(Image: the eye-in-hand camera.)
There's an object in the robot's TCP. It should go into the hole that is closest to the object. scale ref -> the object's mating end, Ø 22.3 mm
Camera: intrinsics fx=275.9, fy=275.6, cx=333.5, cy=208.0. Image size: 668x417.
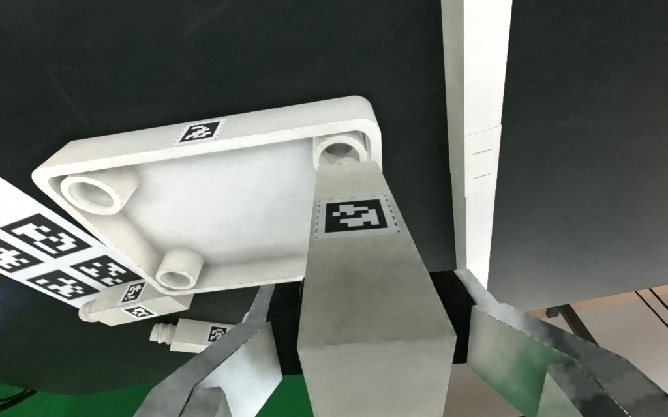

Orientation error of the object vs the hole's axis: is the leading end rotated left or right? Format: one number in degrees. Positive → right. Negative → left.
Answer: 0
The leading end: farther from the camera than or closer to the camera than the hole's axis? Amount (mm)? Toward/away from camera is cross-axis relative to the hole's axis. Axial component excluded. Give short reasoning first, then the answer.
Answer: Leading end at (346, 172), hole at (339, 160)
Gap along the axis ≈ 2.5 mm
Pushed straight in, it lands at (345, 170)
Its miss has a component of 10.1 px farther from the camera
Scale that way ≈ 1.36 px/mm
Offset = 10.1 / 1.36 = 7.4 mm
=> farther, 7.4 mm
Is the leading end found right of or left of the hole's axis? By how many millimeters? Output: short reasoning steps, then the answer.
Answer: Leading end at (346, 172), hole at (339, 160)
Gap along the axis ≈ 2.5 mm
Pushed straight in, it lands at (345, 170)
Its miss has a component of 5.3 px right
Scale that way ≈ 1.65 px/mm
Offset = 5.3 / 1.65 = 3.2 mm
=> right, 3.2 mm
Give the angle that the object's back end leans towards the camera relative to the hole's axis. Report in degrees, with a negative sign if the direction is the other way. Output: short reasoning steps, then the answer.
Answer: If it were straight, the object would be seen about 37° from end-on
It's seen about 21° from end-on
Its back end leans 37 - 21 = 16° closer to the camera, so its leading end points farther from the camera
=> 16
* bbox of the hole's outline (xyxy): [319, 142, 359, 176]
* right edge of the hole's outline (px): (359, 158)
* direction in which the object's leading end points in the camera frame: [-0.01, -0.48, 0.88]
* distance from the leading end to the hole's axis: 8.1 mm
